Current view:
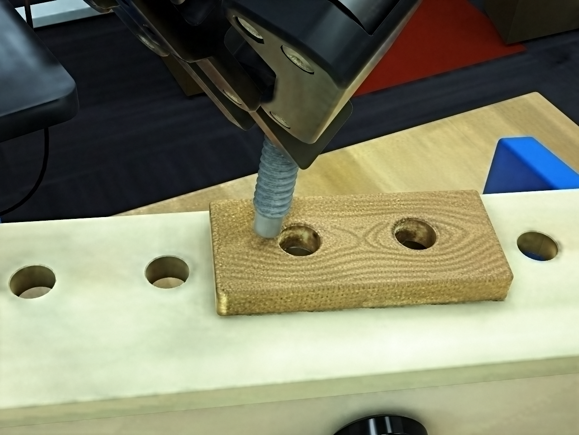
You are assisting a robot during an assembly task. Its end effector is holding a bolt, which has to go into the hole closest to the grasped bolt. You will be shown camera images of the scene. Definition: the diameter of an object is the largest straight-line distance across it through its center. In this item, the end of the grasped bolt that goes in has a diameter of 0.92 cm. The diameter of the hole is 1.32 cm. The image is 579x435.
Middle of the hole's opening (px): [299, 239]
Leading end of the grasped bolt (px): [266, 230]
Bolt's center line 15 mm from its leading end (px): [274, 189]
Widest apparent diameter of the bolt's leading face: 28 px
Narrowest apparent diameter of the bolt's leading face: 16 px
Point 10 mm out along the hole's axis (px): [301, 215]
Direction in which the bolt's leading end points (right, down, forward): [-0.17, 0.81, 0.57]
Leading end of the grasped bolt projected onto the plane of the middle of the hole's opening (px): [266, 241]

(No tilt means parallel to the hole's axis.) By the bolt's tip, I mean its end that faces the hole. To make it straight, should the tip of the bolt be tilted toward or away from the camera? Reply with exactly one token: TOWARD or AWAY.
AWAY

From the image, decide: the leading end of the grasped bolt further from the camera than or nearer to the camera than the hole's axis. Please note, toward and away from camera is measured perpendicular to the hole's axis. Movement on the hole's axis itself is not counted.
Nearer

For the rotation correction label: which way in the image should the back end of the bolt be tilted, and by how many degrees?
Left, 6°

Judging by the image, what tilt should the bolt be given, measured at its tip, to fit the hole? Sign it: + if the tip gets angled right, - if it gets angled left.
6°

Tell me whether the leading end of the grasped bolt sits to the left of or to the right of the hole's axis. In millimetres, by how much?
10.1 mm left
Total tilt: 11°
